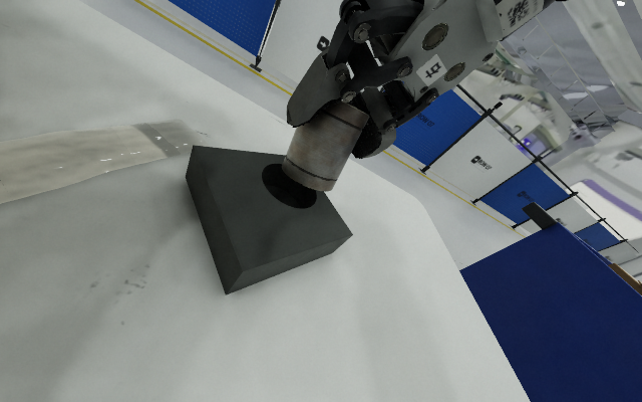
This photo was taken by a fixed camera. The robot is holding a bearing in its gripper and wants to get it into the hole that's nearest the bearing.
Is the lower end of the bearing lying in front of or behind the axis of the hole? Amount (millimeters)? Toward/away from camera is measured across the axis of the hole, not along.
behind, 6.6 mm
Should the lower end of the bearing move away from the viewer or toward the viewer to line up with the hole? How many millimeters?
toward, 6.6 mm
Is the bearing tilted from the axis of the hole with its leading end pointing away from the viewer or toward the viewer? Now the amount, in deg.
toward, 13°
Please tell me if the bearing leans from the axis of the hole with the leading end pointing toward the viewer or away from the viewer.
toward
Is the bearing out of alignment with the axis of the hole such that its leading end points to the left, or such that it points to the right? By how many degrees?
right, 11°
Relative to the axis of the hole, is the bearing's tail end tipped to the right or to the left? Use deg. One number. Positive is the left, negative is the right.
11
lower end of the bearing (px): (307, 177)
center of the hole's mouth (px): (290, 184)
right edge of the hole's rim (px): (315, 201)
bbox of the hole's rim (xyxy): [261, 163, 316, 208]
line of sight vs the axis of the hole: 55°
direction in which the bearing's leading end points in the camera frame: [-0.41, 0.83, 0.38]
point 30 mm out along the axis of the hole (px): (306, 161)
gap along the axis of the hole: 13.5 mm
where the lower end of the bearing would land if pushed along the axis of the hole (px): (300, 186)
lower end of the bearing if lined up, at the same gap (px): (297, 174)
